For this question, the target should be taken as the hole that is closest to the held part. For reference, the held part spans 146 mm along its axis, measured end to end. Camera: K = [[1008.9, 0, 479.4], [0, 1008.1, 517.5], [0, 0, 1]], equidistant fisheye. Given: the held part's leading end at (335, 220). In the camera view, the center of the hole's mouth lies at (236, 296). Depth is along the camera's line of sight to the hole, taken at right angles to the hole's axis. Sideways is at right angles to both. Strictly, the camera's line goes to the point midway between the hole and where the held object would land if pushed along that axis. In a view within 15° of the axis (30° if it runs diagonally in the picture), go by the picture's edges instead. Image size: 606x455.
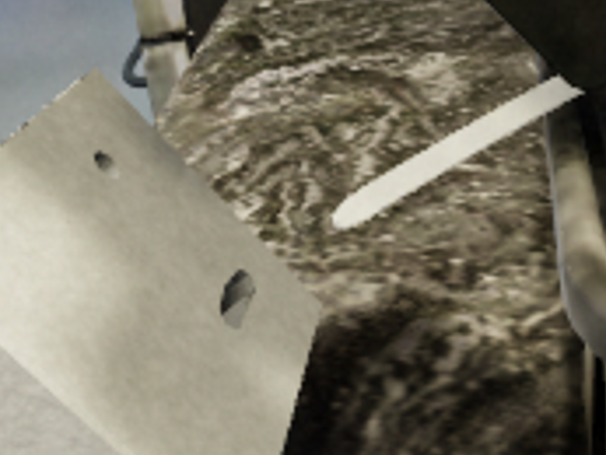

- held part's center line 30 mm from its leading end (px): (527, 104)
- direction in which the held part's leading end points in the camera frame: [-0.86, 0.46, 0.23]
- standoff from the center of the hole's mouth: 19.0 mm
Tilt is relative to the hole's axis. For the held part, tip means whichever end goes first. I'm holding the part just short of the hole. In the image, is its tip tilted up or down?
Up
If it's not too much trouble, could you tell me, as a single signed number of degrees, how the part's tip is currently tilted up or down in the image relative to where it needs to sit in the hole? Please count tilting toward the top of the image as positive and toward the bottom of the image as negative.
+4°
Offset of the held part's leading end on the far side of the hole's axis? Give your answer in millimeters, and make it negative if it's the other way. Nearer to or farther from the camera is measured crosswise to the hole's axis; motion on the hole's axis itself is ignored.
-0.4
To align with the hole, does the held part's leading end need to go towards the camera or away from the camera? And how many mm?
away, 0.4 mm
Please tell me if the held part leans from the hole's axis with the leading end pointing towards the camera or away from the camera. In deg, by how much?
towards, 9 degrees
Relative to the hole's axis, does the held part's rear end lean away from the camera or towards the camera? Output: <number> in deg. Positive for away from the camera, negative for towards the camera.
9
